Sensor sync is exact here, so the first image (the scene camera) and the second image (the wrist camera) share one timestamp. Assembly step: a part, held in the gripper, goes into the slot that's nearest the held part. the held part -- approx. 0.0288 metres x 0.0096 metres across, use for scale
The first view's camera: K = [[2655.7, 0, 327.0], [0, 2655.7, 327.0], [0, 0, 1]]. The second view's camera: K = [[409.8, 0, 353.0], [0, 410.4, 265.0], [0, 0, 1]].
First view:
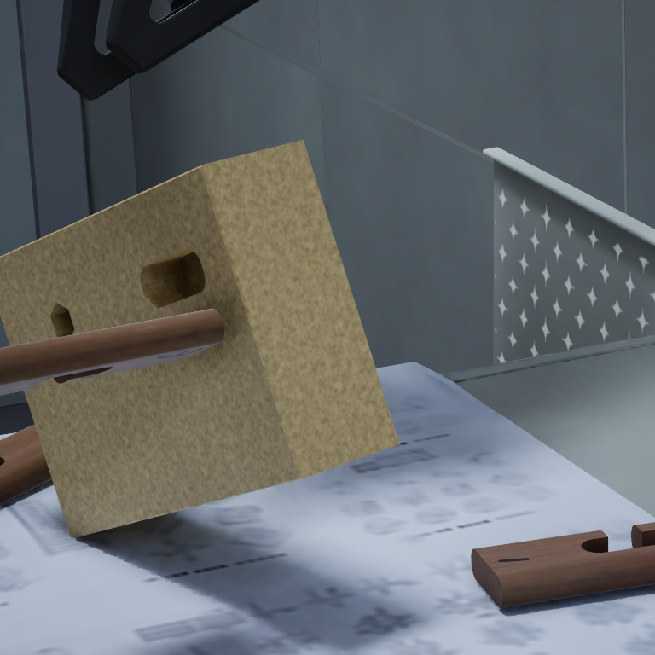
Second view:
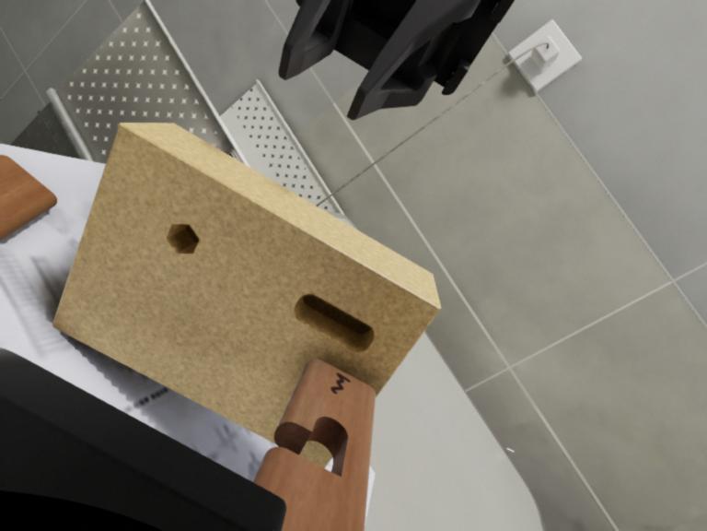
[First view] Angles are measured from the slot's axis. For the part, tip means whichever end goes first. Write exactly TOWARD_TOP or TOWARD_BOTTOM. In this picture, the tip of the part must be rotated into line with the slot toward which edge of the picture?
TOWARD_TOP
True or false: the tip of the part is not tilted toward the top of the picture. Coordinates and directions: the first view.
True
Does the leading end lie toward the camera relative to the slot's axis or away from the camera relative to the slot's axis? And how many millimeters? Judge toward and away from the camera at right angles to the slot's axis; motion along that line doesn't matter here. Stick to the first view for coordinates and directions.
toward, 13.6 mm
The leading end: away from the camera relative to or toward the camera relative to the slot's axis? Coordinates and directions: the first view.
toward
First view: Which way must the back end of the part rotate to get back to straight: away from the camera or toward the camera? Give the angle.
Toward the camera, 3.1°
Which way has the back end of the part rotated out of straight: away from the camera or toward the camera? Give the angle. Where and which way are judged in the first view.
Away from the camera, 3.1°
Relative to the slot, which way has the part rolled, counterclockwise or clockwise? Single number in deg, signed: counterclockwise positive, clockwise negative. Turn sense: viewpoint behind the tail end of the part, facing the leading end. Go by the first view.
+2.7
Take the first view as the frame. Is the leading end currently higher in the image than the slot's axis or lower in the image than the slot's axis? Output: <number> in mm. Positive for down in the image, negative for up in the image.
+16.6
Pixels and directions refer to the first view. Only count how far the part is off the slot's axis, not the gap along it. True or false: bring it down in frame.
False
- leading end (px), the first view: (197,334)
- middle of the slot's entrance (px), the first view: (172,279)
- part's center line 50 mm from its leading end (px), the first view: (38,364)
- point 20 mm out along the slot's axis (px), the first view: (114,295)
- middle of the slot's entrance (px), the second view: (334,323)
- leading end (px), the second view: (339,383)
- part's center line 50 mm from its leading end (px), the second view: (314,481)
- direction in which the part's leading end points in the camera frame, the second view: [0.10, -0.23, 0.97]
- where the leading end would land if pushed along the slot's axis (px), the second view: (341,373)
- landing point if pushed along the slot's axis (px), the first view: (215,329)
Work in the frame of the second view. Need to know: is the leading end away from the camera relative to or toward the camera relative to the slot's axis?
away
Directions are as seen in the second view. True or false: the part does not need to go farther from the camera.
True
